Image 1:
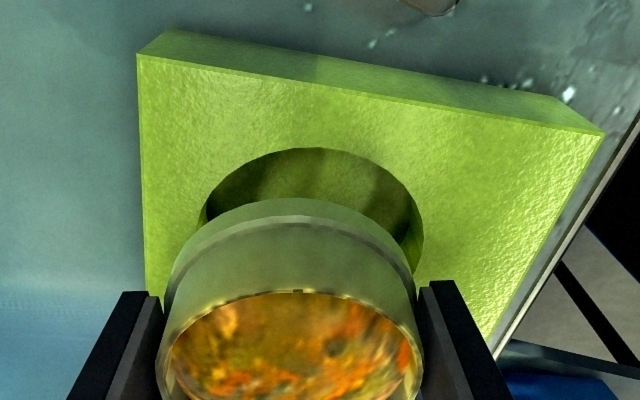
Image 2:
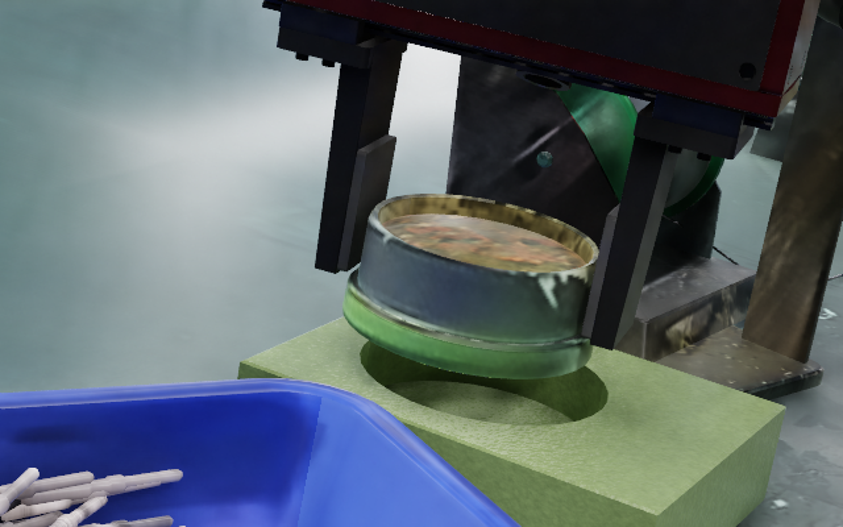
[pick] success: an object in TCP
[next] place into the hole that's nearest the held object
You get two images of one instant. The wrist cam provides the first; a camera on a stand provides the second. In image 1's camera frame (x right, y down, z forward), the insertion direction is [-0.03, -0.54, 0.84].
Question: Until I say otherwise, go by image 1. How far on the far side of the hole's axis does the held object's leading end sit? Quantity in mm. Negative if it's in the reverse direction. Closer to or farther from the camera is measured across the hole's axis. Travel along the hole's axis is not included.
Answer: 7.1
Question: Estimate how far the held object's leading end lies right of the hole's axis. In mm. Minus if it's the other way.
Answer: -5.6
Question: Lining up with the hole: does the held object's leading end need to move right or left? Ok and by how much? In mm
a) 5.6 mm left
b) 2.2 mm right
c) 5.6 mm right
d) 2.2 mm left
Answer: c
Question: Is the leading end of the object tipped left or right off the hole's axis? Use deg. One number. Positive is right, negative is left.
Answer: -1
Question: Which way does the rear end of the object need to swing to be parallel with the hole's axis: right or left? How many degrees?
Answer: 1° left
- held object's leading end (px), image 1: [292, 296]
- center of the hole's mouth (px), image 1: [310, 250]
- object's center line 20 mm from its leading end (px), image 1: [292, 348]
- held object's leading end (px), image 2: [466, 331]
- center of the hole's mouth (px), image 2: [484, 372]
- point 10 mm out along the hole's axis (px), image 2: [489, 341]
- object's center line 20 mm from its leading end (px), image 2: [479, 267]
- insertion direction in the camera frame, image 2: [-0.16, 0.94, 0.31]
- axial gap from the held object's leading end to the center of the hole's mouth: 13.8 mm
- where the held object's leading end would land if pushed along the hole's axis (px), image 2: [458, 375]
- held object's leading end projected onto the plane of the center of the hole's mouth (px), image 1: [293, 266]
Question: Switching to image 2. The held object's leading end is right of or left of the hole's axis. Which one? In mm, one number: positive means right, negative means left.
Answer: -7.3
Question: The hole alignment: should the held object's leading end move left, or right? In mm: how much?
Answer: 7.3 mm right
